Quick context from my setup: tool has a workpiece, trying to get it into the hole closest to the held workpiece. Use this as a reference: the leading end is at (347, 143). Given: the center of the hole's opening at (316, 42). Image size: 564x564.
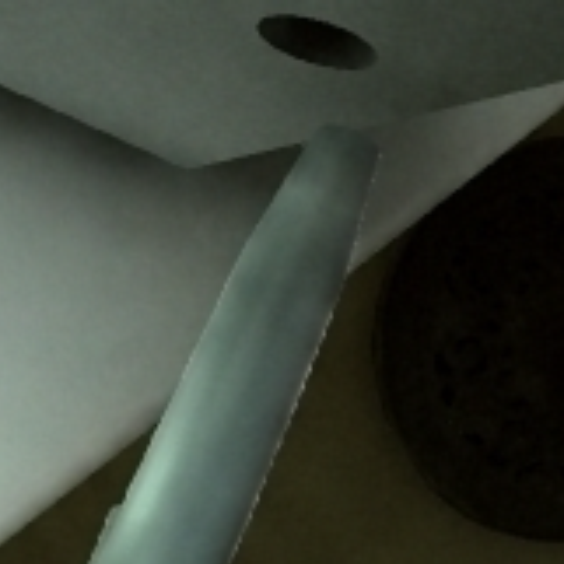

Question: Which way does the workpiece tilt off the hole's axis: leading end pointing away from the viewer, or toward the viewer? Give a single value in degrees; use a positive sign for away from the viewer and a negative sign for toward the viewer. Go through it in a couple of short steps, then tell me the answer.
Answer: If it were straight, the workpiece would be seen about 73° from end-on
It's seen about 65° from end-on
Its back end leans 73 - 65 = 8° toward the viewer, so its leading end points away from the viewer
Answer: +8
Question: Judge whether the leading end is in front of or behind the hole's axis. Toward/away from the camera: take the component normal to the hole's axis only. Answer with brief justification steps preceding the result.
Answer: Leading end at (347, 143), hole at (316, 42)
Gap along the axis ≈ 5.0 mm
Pushed straight in, it lands at (366, 87)
Its miss has a component of 29.1 px away from the viewer
Scale that way ≈ 4.04 px/mm
Offset = 29.1 / 4.04 = 7.2 mm
Answer: Behind
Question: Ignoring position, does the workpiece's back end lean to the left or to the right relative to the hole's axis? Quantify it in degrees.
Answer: Left, 5 degrees
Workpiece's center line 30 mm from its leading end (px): (210, 455)
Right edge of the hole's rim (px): (377, 60)
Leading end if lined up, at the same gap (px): (297, 101)
